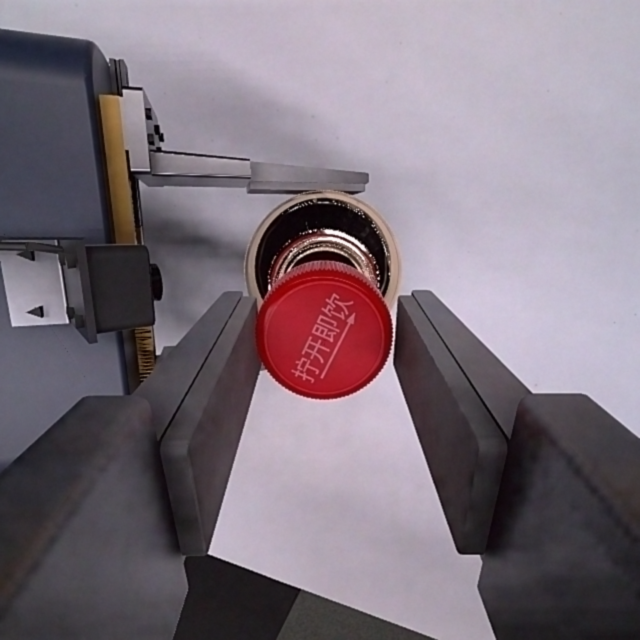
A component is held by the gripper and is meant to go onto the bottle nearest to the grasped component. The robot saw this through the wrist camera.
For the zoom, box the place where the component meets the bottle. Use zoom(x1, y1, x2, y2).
zoom(220, 160, 470, 410)
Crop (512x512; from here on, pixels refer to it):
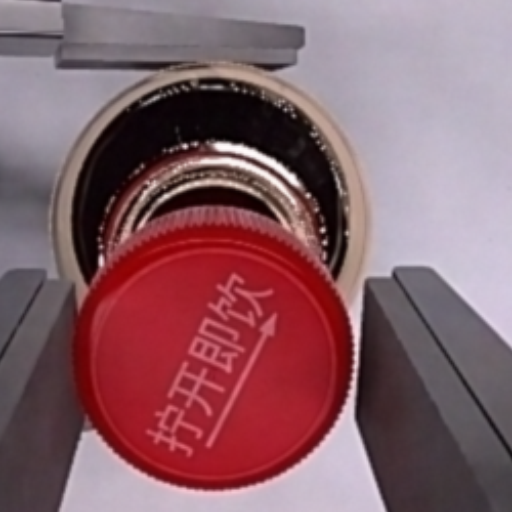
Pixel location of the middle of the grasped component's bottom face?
(212, 333)
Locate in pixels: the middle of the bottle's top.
(213, 275)
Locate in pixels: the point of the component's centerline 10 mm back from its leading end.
(213, 360)
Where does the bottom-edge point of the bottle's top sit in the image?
(213, 375)
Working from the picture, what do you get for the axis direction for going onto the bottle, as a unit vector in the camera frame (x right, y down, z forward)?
[0.00, -0.21, 0.98]
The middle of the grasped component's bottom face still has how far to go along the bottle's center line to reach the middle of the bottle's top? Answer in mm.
Can't tell exactly when looking along the axis: roughly 2 to 13 mm. A side view would settle it.
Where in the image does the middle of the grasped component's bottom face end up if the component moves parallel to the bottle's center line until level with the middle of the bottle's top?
(212, 323)
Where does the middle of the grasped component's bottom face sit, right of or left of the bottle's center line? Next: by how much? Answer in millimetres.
0 mm
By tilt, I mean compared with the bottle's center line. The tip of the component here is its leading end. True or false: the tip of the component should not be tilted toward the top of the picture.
True
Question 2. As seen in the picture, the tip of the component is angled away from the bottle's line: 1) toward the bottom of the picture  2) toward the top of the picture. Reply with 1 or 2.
2
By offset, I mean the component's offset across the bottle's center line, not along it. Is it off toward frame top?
No
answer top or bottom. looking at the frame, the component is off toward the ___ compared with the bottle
bottom
